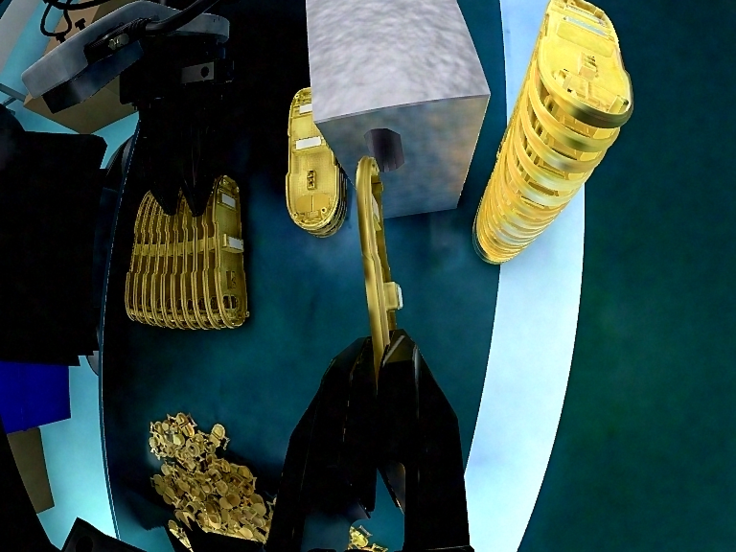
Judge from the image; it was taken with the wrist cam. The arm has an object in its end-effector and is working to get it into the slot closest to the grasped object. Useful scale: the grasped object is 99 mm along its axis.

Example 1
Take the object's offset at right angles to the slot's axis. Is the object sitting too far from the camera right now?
No
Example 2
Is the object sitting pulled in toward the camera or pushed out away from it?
Pulled in toward the camera, 2.1 mm.
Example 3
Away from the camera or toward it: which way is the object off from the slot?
toward
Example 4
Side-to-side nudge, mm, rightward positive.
6.7 mm
